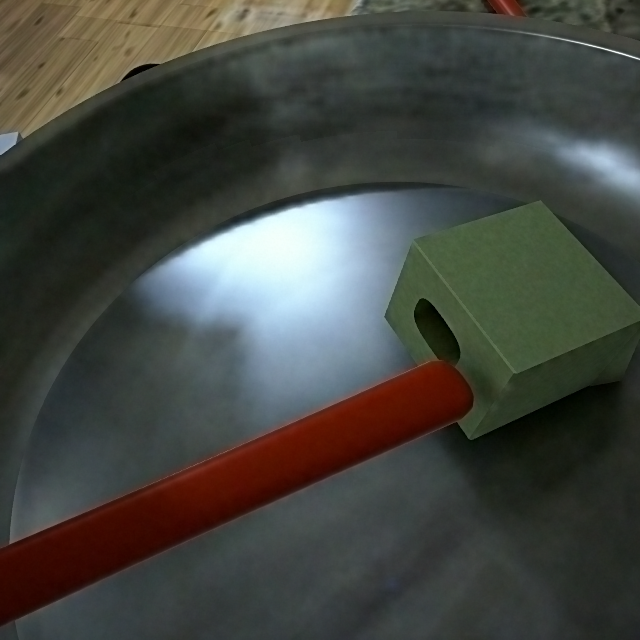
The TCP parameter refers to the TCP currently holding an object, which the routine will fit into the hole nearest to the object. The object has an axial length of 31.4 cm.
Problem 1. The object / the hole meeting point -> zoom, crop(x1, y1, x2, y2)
crop(280, 180, 640, 540)
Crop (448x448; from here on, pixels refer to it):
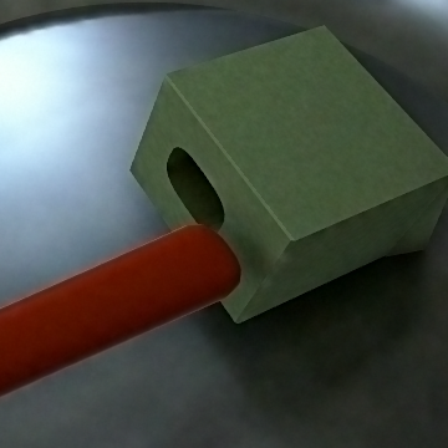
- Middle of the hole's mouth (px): (194, 190)
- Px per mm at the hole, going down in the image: 4.5
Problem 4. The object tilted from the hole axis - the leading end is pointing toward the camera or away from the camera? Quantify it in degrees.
Away, 1°
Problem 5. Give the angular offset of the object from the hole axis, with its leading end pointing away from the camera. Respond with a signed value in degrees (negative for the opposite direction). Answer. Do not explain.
1
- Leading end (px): (227, 251)
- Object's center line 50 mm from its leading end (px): (14, 346)
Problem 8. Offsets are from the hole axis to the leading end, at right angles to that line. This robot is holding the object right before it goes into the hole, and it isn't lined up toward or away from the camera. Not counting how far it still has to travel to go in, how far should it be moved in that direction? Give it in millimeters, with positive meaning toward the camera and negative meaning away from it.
-10.9 mm
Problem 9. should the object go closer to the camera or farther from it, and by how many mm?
farther from the camera, 10.9 mm
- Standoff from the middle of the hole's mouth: 5.2 mm
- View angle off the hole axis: 58°
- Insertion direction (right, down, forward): [0.87, -0.30, 0.40]
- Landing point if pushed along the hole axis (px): (246, 243)
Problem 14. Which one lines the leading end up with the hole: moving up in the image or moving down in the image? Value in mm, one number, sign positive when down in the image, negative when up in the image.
-14.5
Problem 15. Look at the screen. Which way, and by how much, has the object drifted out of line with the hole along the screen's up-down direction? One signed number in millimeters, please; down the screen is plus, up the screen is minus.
+14.5 mm
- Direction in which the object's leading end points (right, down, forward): [0.86, -0.31, 0.42]
